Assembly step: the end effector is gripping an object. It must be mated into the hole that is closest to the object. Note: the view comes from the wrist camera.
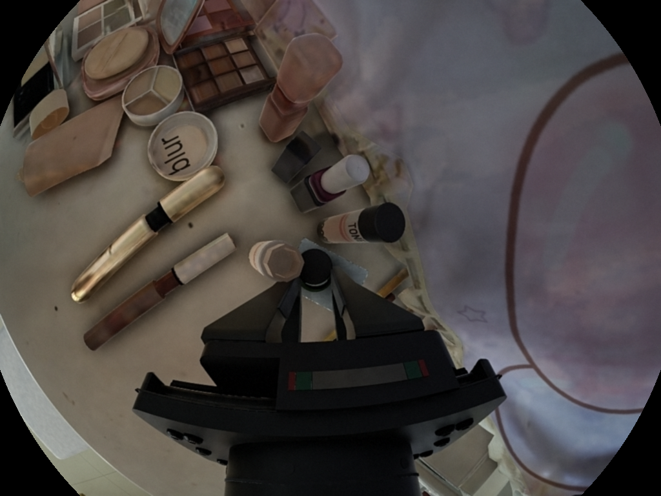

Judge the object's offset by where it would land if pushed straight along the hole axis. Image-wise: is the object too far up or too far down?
Too far up

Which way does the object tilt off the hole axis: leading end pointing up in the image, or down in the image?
Down

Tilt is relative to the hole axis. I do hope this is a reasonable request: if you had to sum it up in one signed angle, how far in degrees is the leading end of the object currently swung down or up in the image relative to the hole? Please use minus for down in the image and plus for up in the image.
-5°

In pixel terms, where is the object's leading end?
(315, 269)

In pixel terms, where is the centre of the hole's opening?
(314, 273)

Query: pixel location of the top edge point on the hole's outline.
(314, 256)

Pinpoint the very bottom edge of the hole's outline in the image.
(314, 290)

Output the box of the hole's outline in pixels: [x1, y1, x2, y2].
[298, 256, 331, 290]

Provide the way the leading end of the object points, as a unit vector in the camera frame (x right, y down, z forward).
[-0.02, 0.21, 0.98]

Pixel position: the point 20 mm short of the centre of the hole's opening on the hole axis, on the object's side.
(311, 273)

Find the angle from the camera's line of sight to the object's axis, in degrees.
7 degrees

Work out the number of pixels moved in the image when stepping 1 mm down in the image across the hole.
1.6

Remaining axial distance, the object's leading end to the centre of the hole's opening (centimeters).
Unclear from nearly end-on: probably 0.00 to 1.40 cm. A side view would settle it.

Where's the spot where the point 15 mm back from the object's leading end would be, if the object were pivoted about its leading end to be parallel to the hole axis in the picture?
(312, 269)

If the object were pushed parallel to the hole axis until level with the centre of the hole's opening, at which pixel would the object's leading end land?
(315, 269)
